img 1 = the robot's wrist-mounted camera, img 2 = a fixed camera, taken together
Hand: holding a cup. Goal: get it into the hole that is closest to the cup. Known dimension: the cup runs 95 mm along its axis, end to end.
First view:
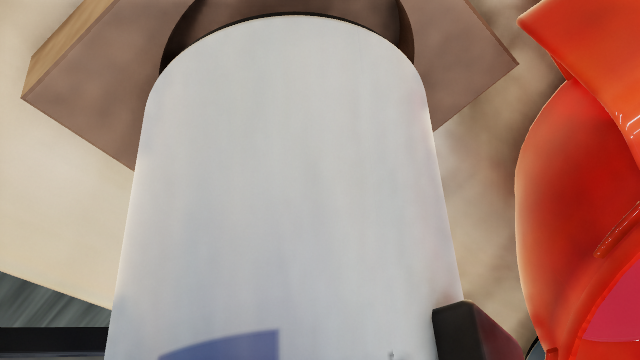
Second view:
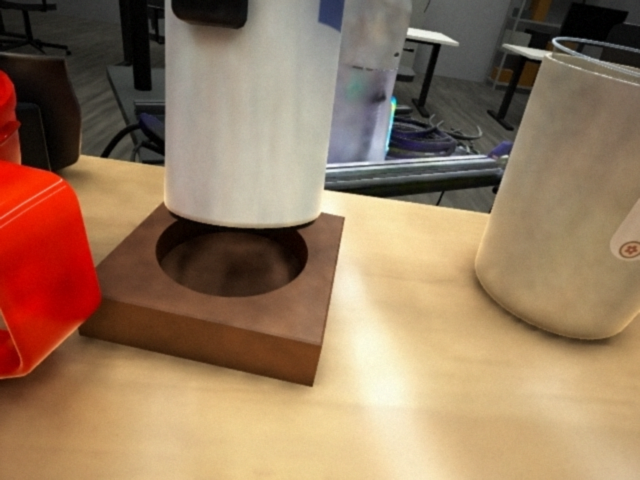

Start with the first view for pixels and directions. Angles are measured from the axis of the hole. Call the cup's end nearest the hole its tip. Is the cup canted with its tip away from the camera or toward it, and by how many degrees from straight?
Tip toward the camera, 12°
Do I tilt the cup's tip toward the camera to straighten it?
No.
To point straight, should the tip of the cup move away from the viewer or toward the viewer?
away
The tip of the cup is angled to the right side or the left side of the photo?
It is angled to the right side.
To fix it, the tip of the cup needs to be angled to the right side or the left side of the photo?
It needs to be angled to the left side.
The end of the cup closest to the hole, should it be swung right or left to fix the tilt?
It should be swung left.
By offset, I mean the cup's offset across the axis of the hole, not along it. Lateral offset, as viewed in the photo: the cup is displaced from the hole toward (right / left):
Left
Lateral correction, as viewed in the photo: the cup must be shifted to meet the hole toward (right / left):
Right
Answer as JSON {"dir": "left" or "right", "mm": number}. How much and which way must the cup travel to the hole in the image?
{"dir": "right", "mm": 3.4}
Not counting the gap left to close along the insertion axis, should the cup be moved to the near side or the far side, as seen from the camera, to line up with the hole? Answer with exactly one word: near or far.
far
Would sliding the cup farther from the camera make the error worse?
No
